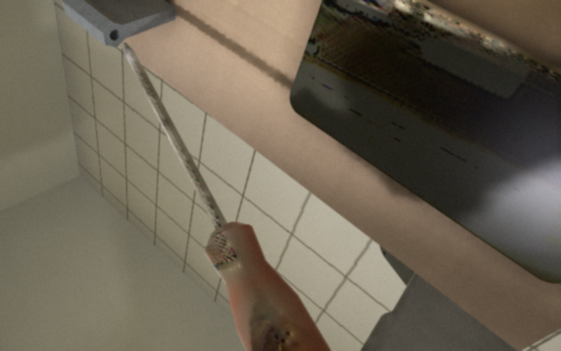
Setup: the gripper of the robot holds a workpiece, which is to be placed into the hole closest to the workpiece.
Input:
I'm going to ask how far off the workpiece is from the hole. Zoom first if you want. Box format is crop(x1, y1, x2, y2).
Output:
crop(90, 0, 190, 100)
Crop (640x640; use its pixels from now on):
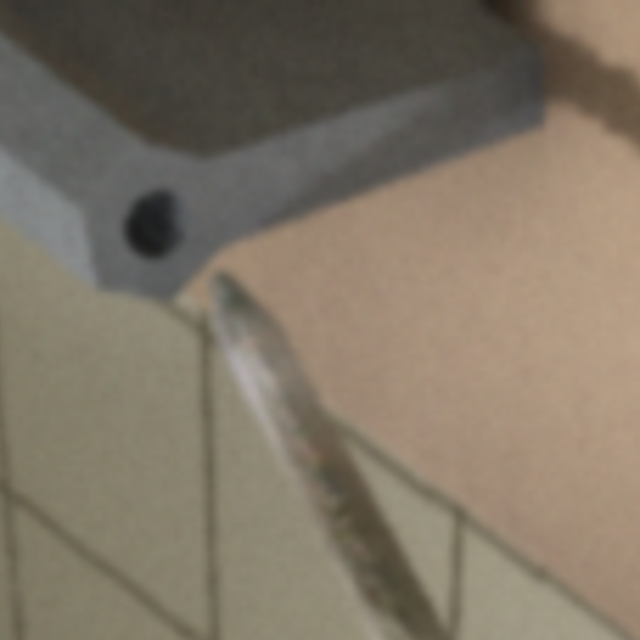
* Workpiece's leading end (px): [221, 280]
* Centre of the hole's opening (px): [157, 225]
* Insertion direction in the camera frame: [-0.75, -0.59, 0.29]
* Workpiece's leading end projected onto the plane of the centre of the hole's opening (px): [199, 264]
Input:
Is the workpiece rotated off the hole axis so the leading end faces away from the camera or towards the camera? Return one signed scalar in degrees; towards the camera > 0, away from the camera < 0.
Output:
-10
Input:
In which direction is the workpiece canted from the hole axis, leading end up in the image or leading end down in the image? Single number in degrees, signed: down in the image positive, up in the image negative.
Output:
-16
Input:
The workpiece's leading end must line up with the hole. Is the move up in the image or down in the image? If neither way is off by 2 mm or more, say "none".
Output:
none
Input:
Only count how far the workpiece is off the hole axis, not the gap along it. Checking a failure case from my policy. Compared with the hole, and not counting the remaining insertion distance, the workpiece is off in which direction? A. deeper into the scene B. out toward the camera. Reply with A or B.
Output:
A
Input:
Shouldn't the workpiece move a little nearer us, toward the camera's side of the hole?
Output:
Yes
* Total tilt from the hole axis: 19°
